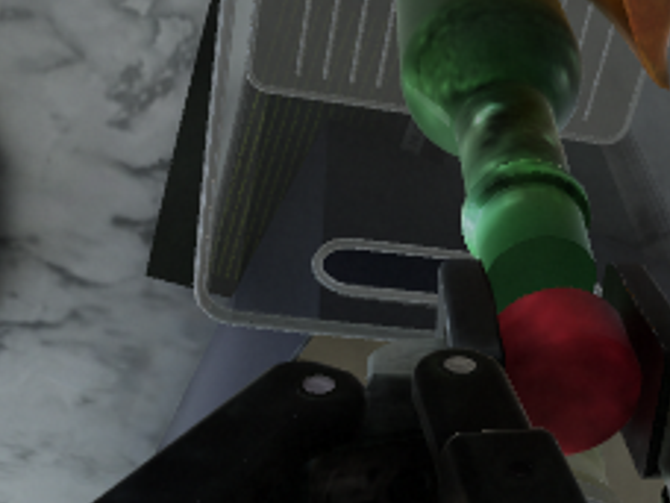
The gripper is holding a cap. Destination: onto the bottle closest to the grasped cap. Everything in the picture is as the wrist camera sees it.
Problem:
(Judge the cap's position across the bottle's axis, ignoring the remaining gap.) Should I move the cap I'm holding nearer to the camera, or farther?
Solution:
I should move it farther.

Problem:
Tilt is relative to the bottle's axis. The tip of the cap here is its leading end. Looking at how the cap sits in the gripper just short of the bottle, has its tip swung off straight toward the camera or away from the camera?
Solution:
Its tip has swung 6.3° away from the camera.

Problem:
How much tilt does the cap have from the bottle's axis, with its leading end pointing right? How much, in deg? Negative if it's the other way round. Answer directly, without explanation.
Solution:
-2.7

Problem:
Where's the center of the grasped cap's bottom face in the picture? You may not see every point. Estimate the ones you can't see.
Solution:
[553, 349]

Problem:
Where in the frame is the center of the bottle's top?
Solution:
[540, 282]

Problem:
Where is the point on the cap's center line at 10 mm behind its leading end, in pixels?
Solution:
[564, 386]

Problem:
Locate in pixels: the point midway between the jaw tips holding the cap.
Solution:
[537, 310]

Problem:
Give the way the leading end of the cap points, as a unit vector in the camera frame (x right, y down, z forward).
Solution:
[-0.06, -0.46, 0.88]

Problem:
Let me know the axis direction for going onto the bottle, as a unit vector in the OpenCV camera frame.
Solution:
[-0.04, -0.56, 0.82]

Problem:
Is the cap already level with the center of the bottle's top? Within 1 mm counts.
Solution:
no

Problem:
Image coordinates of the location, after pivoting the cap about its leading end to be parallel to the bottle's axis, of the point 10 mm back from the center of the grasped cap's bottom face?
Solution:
[562, 391]

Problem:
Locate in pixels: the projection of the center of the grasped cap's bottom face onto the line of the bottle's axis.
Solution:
[560, 368]

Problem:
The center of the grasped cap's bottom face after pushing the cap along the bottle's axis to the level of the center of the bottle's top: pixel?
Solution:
[534, 263]

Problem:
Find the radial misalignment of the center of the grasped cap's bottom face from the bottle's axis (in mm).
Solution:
4.7 mm

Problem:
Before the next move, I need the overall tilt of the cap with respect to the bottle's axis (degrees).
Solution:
6.8°
